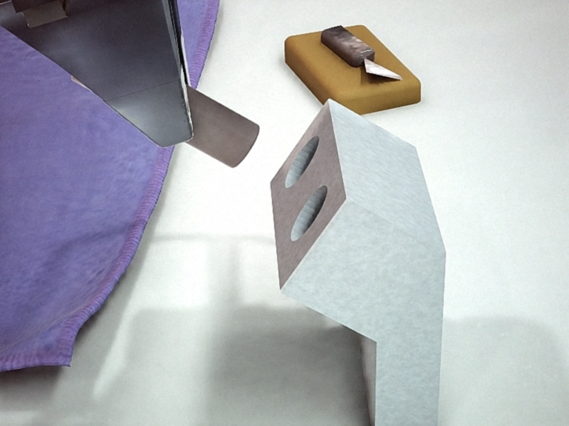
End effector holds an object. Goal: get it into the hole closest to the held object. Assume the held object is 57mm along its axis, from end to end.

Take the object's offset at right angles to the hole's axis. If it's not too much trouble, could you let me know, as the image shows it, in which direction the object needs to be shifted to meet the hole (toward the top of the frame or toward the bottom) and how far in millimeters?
Toward the top of the frame, 4.3 mm

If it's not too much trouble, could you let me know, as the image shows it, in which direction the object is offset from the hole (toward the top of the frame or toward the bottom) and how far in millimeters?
Toward the bottom of the frame, 4.3 mm

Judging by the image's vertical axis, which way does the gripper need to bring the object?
Up
